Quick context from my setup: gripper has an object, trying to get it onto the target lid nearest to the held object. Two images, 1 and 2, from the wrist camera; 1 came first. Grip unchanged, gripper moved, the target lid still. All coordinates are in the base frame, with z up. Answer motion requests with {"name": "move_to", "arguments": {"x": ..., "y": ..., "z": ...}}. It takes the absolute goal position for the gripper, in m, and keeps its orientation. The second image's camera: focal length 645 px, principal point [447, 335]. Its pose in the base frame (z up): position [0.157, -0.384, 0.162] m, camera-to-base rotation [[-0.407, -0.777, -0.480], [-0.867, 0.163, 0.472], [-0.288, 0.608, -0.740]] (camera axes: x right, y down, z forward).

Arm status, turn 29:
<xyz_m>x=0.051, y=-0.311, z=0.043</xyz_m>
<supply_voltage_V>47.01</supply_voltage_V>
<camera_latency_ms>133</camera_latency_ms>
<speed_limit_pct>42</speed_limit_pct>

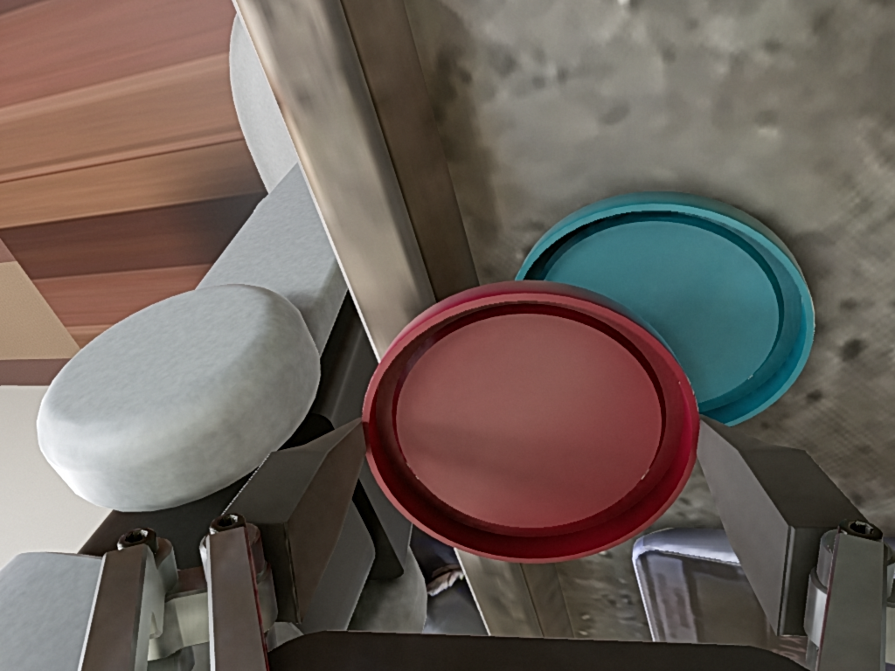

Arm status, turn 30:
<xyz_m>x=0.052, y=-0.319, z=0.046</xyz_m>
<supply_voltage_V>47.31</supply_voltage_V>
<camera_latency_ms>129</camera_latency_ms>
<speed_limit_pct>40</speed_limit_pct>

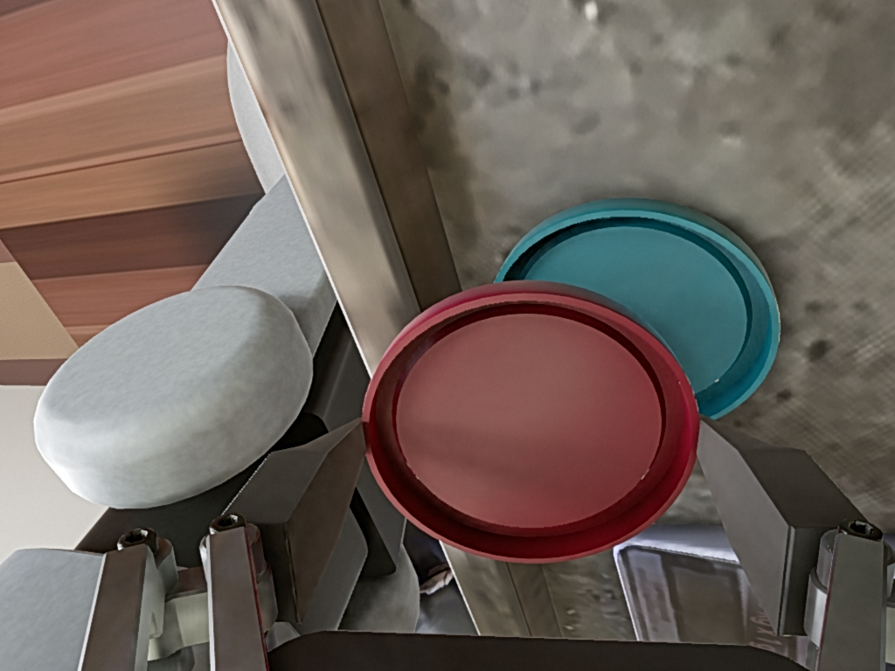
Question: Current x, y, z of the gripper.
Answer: x=0.052, y=-0.319, z=0.046
